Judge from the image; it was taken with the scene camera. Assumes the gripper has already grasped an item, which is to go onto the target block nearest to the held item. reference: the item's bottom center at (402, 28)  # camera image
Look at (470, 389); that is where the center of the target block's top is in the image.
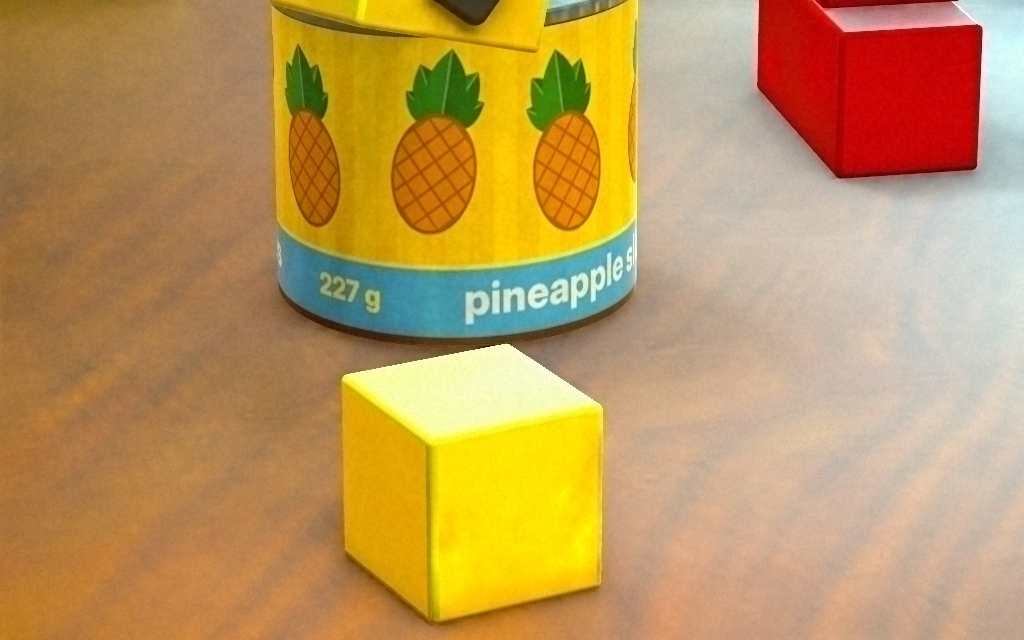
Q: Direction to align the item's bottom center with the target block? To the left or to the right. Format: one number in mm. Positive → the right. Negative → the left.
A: 9.6

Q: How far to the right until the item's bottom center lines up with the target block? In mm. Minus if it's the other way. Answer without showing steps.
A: 9.6

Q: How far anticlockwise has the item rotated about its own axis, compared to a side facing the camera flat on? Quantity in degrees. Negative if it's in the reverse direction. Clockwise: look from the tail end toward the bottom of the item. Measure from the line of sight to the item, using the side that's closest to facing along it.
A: 29

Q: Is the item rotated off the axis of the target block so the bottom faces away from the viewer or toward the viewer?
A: Toward

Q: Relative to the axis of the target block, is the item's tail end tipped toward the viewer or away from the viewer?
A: Away

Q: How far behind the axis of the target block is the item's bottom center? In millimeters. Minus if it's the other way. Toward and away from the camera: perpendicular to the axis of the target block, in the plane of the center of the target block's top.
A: 5.2

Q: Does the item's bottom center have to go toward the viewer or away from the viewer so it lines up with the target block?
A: Toward
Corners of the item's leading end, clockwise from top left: (262, 2), (446, 30), (544, 55), (354, 26)
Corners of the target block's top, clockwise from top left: (337, 374), (508, 340), (606, 404), (429, 441)
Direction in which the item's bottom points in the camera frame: [-0.17, 0.98, 0.11]
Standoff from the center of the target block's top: 53.6 mm
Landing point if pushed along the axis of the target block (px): (405, 376)
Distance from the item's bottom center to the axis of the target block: 10.9 mm
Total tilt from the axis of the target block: 17°
